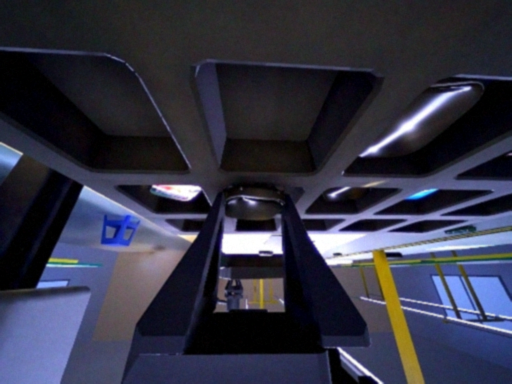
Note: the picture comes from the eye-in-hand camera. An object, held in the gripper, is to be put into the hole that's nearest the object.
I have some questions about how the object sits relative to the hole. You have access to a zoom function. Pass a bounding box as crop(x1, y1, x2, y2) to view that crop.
crop(130, 100, 330, 300)
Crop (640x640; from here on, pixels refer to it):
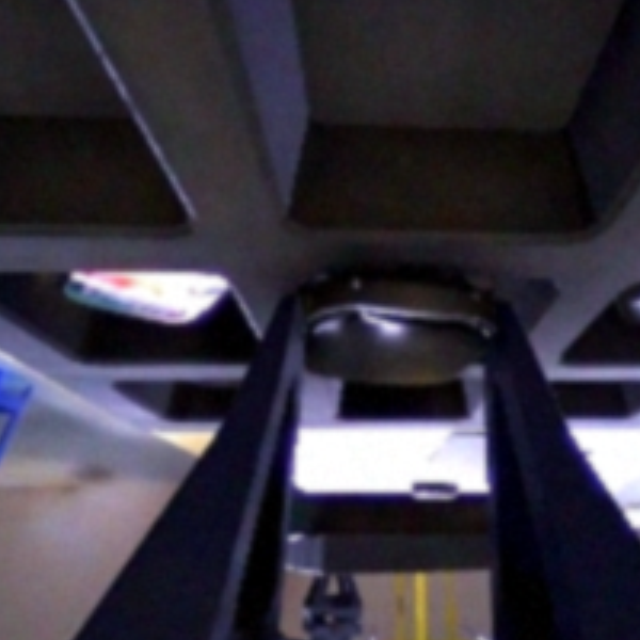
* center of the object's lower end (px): (392, 310)
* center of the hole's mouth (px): (422, 330)
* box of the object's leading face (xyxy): [310, 259, 497, 345]
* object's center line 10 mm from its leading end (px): (391, 349)
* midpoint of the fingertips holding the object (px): (397, 306)
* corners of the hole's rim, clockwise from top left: (296, 275), (569, 279), (505, 366), (319, 364)
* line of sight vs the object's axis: 68 degrees
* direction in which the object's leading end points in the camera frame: [0.02, -0.91, 0.41]
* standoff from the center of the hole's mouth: 2.8 mm
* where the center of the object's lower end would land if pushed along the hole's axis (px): (392, 299)
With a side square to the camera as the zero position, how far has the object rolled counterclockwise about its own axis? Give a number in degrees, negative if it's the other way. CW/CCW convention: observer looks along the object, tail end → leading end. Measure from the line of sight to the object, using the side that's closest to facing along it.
-10
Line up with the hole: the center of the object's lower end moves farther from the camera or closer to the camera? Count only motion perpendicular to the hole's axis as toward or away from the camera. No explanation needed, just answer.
farther
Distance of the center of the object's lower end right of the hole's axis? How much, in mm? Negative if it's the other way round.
-7.6
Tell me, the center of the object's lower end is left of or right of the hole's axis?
left
